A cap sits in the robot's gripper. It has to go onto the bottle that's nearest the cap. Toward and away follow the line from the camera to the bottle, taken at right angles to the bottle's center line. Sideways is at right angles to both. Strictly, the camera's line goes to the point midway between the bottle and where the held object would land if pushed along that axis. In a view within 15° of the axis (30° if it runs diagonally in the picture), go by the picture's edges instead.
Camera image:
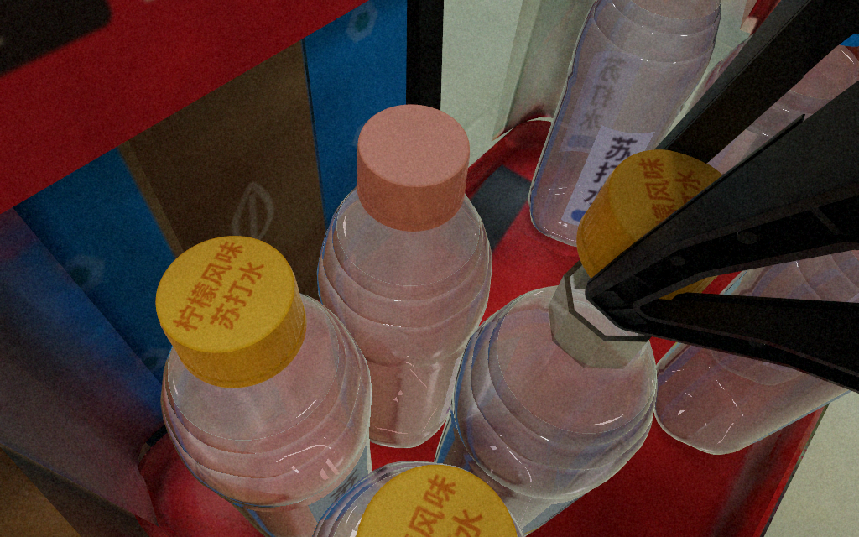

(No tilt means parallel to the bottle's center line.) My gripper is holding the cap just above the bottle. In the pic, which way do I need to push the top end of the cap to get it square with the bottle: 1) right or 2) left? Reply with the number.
2

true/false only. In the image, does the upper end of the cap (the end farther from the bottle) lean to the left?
false

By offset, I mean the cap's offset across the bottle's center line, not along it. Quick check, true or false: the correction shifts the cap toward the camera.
True

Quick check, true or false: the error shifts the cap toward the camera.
False
